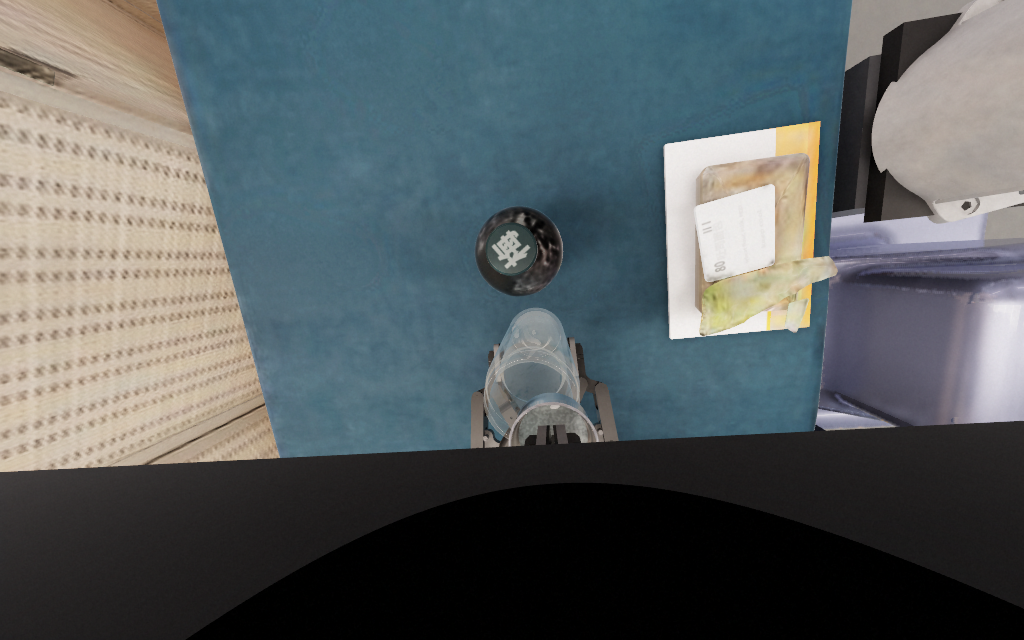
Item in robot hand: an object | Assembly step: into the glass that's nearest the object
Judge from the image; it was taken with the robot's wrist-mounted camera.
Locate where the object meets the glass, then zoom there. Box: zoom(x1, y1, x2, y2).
zoom(420, 330, 660, 570)
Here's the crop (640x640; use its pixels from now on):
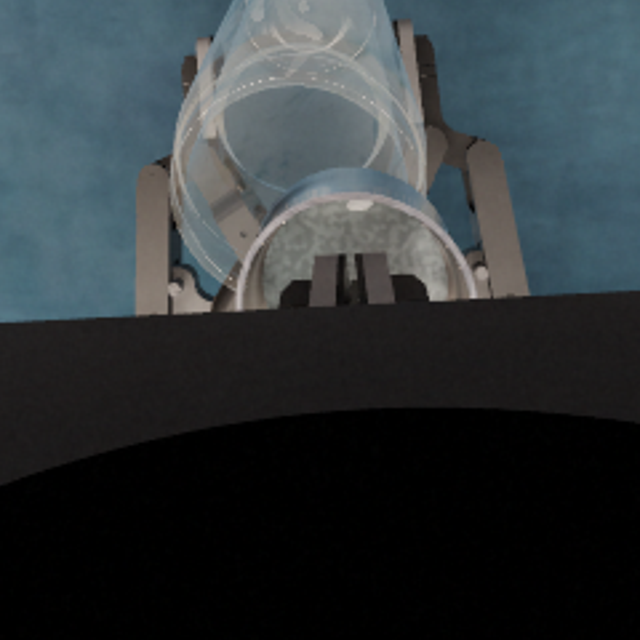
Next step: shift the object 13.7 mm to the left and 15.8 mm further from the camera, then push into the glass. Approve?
Not yet. That move goes the wrong way. Swing the object's back end 6° further from the camera, pivoting on its leading end. Move the object 13.7 mm to the left and 15.8 mm nearer to the camera. Then push it straight in.
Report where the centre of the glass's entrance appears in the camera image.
(295, 194)
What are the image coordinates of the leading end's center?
(353, 264)
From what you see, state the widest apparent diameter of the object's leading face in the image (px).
203
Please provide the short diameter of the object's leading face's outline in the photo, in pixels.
190
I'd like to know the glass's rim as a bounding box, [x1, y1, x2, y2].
[185, 87, 408, 295]
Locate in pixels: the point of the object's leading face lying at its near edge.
(354, 166)
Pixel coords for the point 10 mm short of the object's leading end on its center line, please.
(354, 283)
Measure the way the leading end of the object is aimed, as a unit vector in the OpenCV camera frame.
[0.11, -0.09, 0.99]
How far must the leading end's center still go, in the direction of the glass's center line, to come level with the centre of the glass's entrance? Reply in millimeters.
3.0 mm
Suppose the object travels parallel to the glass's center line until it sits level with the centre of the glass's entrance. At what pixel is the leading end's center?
(352, 257)
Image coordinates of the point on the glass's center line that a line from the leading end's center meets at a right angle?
(295, 200)
